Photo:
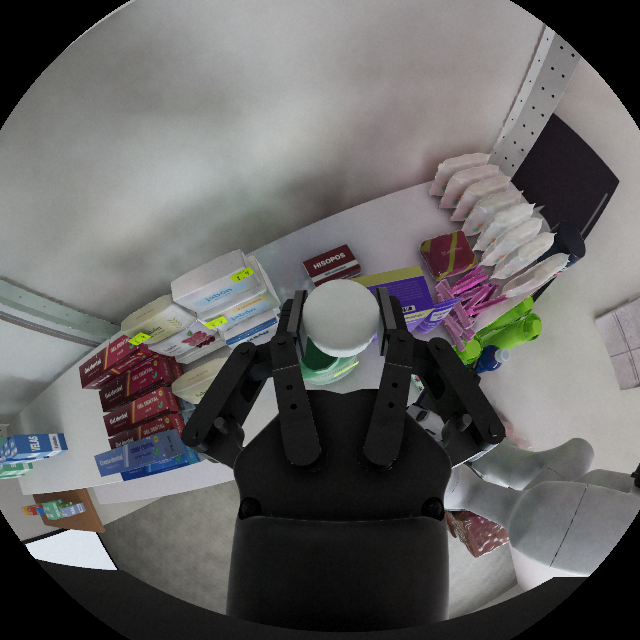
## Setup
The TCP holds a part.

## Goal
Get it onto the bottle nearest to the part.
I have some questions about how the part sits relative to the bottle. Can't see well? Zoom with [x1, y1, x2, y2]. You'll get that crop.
[280, 260, 440, 420]
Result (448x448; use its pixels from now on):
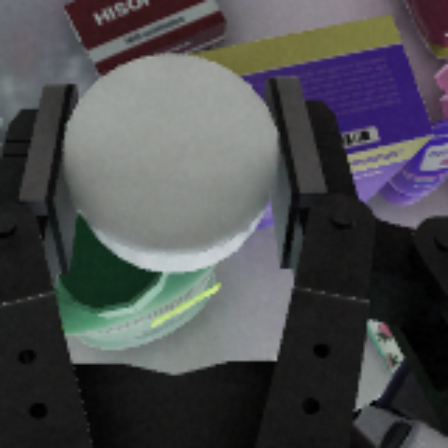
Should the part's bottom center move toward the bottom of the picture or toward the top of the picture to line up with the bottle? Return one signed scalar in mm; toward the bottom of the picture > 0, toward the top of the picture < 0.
10.0
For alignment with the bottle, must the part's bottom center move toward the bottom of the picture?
Yes
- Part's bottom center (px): (173, 185)
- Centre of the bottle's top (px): (100, 245)
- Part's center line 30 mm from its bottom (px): (172, 156)
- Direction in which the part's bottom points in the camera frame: [0.09, 0.21, 0.97]
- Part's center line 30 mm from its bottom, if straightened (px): (171, 151)
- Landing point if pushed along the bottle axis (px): (174, 207)
